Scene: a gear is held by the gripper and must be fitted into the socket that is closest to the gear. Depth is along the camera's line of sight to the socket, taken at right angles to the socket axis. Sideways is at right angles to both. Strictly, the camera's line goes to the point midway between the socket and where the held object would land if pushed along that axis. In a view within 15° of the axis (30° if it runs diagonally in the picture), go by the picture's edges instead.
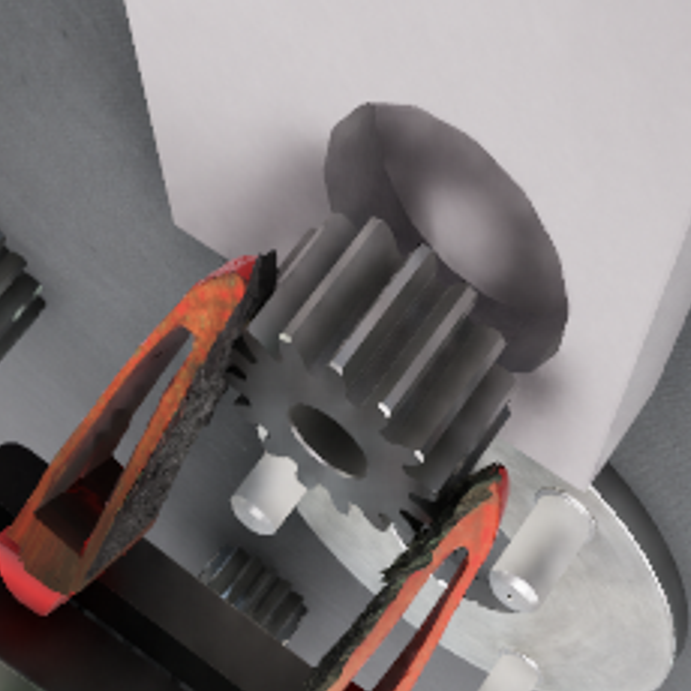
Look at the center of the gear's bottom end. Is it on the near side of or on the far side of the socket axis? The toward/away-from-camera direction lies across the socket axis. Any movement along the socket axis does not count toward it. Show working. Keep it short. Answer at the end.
Leading end at [410, 331], socket at [445, 253]
Gap along the axis ≈ 8.2 mm
Pushed straight in, it lands at [436, 297]
Its miss has a component of 37.2 px to the far side
Scale that way ≈ 3.7 px/mm
Offset = 37.2 / 3.7 = 10.1 mm
So: Far side
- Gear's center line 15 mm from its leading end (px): [361, 396]
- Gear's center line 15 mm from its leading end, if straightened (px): [361, 396]
